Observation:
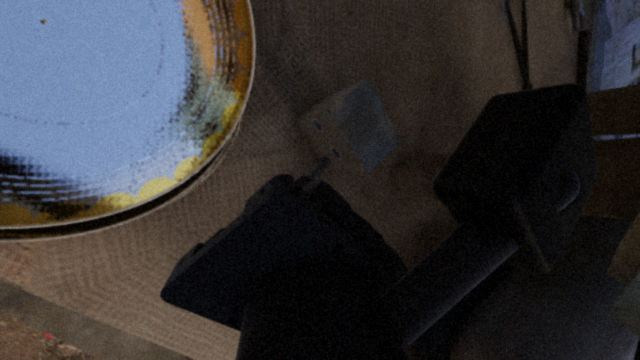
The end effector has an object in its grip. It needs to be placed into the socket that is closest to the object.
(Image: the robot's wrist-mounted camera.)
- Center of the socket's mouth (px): [335, 153]
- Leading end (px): [327, 159]
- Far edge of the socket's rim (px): [334, 154]
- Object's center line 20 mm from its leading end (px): [313, 174]
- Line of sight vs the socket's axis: 68 degrees
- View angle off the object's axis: 62 degrees
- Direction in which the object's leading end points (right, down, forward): [0.64, -0.67, 0.39]
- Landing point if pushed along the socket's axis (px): [334, 153]
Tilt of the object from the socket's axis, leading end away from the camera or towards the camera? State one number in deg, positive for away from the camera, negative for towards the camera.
9
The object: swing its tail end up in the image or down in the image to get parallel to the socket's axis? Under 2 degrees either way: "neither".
Up
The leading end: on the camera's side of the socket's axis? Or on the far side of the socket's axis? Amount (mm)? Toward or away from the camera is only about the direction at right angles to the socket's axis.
Can't tell exactly from this view: somewhere between 0 mm and 11 mm to the far side. A closer look or another angle would help.
